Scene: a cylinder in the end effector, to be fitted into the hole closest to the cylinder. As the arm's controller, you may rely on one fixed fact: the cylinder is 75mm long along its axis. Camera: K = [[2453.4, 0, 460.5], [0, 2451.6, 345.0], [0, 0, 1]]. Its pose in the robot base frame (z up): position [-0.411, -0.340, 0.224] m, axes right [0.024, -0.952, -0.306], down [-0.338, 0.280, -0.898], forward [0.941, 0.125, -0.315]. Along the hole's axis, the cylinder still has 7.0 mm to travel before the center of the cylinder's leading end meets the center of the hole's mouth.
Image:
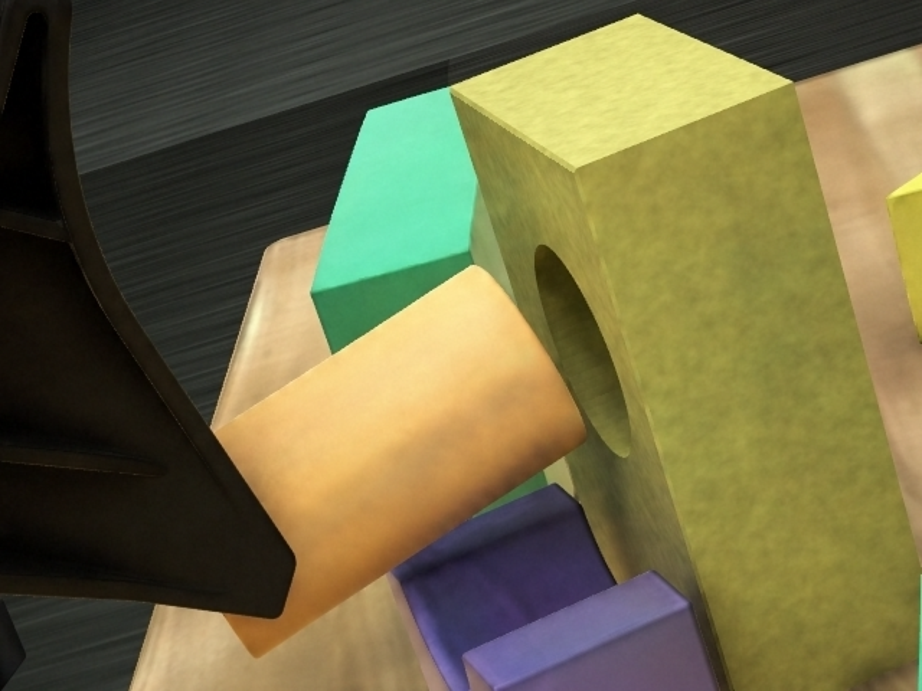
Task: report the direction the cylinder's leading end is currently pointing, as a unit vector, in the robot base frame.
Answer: [0.30, -0.93, 0.18]
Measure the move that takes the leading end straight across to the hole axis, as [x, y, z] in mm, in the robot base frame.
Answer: [-9.8, -3.2, 0.0]
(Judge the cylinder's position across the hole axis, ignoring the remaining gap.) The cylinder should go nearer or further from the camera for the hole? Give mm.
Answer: Nearer, 9.7 mm.
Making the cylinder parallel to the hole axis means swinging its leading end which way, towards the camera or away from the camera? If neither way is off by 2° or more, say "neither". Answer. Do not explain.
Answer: Away
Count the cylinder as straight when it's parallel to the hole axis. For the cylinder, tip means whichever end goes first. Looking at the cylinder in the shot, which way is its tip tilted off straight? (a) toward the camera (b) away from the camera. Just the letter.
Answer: a
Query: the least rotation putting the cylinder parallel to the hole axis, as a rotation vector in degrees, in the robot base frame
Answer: [10, 3, 0]
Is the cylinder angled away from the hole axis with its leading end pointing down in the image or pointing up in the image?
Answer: Up
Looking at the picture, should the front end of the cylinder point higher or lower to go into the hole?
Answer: lower
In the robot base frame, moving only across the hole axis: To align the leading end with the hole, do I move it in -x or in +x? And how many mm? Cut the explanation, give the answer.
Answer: -x, 9.8 mm
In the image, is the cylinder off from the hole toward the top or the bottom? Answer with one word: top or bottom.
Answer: top
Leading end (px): (531, 352)
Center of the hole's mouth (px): (581, 351)
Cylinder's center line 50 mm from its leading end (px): (308, 493)
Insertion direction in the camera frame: [0.91, -0.37, 0.17]
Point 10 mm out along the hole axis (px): (533, 371)
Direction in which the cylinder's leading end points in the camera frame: [0.84, -0.53, 0.11]
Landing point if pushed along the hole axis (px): (564, 338)
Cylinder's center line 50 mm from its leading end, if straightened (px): (288, 451)
